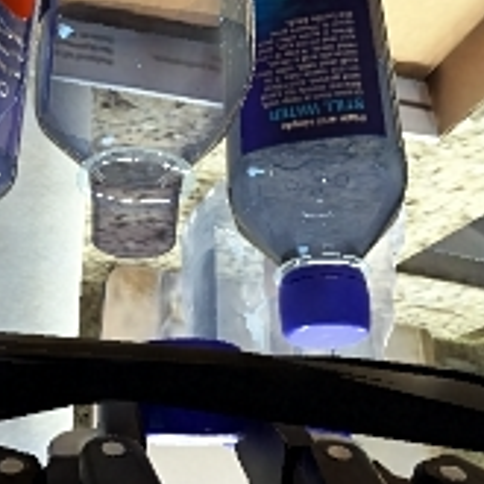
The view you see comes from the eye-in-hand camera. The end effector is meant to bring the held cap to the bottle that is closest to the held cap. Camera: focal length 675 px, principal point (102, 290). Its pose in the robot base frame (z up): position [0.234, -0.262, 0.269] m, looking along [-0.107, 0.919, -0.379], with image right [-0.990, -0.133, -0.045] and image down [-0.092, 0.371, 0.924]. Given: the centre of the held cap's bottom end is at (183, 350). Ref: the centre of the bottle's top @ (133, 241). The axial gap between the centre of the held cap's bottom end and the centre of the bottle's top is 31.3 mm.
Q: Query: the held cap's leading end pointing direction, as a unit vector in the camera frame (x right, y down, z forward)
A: [0.02, -0.96, 0.29]
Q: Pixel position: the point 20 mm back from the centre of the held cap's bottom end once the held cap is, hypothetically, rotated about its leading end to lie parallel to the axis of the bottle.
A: (183, 431)
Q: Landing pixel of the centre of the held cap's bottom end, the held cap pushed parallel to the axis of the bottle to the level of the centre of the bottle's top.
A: (183, 237)
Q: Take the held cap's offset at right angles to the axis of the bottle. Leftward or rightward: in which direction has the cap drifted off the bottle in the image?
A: Rightward
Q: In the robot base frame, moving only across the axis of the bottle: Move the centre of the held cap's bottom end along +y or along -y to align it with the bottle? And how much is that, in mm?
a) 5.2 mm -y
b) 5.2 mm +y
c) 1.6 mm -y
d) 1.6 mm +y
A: b
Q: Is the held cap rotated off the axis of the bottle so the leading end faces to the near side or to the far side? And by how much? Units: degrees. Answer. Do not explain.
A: Near side, 6°
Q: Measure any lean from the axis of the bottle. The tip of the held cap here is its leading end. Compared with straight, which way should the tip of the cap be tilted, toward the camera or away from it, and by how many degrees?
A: Away from the camera, 6°
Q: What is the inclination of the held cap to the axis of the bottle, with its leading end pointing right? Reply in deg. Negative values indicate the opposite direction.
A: -1
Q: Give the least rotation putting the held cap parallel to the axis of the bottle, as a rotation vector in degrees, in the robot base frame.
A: [5, 2, 0]
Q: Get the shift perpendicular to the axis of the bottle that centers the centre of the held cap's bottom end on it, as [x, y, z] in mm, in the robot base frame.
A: [12.5, 5.2, 0.0]
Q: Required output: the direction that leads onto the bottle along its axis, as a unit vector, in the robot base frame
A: [0.00, 0.00, -1.00]
